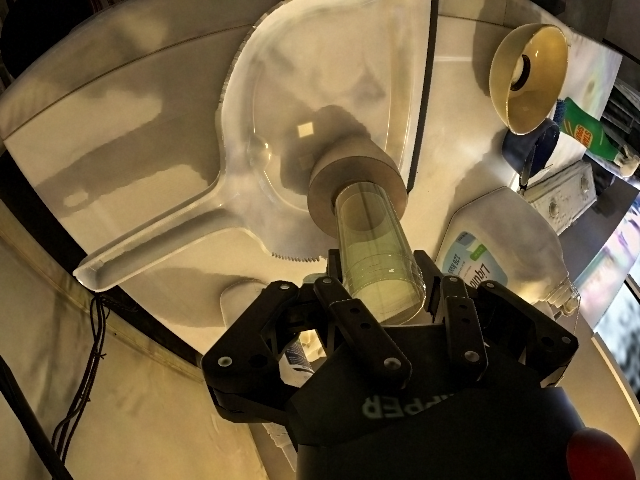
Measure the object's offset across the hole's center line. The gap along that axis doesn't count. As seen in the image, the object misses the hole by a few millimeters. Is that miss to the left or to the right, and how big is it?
To the right, 3.6 mm
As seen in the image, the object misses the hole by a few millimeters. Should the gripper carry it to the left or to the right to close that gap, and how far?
To the left, 3.6 mm
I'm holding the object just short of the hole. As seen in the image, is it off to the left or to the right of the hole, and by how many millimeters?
To the right, 3.6 mm
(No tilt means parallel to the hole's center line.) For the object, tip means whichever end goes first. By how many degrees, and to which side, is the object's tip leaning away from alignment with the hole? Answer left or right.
4 degrees, left
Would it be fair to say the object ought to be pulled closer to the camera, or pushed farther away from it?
pushed
